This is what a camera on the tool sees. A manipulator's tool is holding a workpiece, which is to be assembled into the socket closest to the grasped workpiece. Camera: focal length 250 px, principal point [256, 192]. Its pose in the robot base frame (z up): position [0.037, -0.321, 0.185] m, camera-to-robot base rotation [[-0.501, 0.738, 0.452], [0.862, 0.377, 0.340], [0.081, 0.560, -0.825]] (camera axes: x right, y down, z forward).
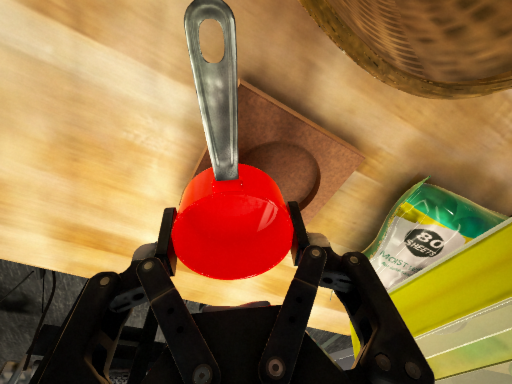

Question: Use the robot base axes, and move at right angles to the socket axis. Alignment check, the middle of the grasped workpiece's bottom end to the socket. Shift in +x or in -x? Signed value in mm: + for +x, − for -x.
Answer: -18.4

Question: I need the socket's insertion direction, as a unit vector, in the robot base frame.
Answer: [0.00, 0.00, -1.00]

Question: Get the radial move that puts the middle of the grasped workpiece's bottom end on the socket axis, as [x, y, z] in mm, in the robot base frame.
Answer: [-18.4, 27.7, 0.0]
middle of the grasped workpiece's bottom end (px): [233, 206]
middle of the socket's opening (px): [274, 184]
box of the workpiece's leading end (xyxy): [182, 162, 281, 241]
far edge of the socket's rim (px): [277, 219]
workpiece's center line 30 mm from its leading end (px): [233, 235]
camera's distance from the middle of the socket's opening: 19.8 cm
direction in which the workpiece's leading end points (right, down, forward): [-0.09, -0.56, 0.82]
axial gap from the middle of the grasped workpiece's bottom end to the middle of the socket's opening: 22.7 mm
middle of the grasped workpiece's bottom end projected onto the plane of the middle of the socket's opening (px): [232, 188]
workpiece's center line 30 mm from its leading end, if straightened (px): [233, 235]
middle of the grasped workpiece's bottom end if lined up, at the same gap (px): [279, 201]
